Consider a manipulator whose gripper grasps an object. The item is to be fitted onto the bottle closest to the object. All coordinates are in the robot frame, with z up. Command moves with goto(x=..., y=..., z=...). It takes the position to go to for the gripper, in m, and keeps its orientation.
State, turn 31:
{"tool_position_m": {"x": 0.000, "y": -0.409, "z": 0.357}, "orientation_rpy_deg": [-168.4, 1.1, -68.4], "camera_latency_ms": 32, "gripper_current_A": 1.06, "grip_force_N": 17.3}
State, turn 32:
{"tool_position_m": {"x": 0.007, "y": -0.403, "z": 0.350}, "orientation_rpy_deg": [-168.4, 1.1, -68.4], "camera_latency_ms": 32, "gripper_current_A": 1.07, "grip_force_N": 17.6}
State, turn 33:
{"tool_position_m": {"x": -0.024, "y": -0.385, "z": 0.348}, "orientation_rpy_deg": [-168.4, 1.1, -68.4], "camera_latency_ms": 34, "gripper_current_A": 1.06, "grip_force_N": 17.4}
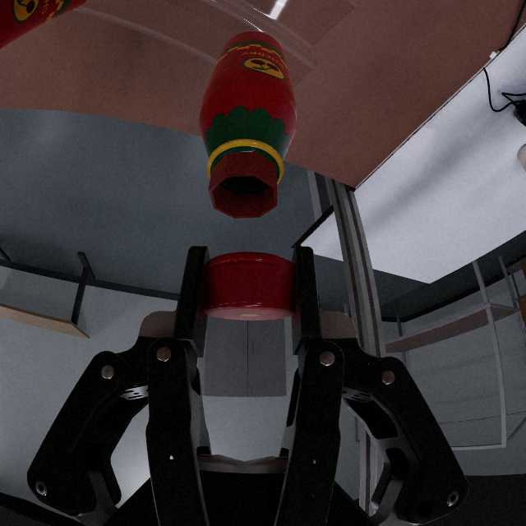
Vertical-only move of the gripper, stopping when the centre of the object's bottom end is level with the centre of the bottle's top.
goto(x=-0.024, y=-0.385, z=0.319)

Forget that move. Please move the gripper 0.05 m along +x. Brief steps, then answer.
Now at {"x": -0.024, "y": -0.385, "z": 0.348}
Move by {"x": 0.050, "y": 0.000, "z": 0.000}
x: -0.024 + 0.050 = 0.026
y: -0.385 + 0.000 = -0.385
z: 0.348 + 0.000 = 0.348
So: goto(x=0.026, y=-0.385, z=0.348)

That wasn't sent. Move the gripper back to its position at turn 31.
goto(x=0.000, y=-0.409, z=0.357)
